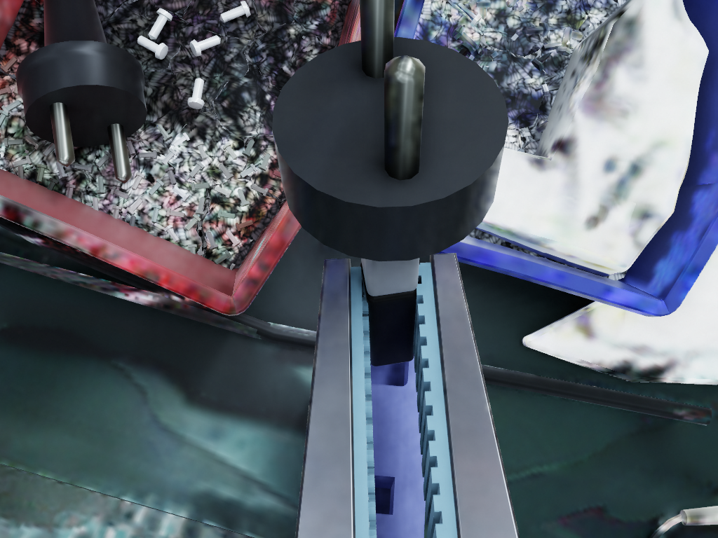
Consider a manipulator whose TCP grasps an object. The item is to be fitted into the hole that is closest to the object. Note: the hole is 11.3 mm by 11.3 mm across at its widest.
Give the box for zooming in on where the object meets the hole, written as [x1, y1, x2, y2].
[270, 220, 470, 420]
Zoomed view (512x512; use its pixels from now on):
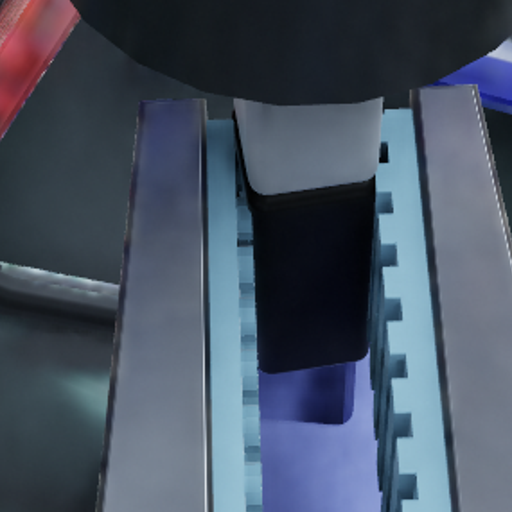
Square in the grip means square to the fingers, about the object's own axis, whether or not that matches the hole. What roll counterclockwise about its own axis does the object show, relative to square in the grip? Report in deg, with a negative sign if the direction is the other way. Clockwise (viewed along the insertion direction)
7
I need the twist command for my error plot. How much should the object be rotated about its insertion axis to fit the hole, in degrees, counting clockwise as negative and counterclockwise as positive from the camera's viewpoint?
-13°
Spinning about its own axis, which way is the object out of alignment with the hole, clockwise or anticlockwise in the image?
It's out anticlockwise.
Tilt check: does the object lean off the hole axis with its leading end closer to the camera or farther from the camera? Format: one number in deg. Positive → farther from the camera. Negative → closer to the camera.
-4
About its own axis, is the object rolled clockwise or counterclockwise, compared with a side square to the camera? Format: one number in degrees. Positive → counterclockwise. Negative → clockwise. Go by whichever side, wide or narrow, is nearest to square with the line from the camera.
10
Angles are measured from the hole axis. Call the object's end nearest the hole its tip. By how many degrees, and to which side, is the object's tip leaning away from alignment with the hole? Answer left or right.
5 degrees, right
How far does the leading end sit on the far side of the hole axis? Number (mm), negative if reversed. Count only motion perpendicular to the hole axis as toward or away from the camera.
-3.0
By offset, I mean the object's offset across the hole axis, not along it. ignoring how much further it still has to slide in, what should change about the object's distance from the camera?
make it farther
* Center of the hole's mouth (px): x=294, y=363
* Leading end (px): x=304, y=321
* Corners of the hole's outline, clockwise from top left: x=238, y=301, x=358, y=312, x=352, y=426, x=228, y=415
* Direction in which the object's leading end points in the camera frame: [0.03, 0.55, 0.83]
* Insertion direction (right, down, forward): [-0.04, 0.47, 0.88]
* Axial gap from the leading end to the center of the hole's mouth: 17.4 mm
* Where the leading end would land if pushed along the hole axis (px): x=291, y=393
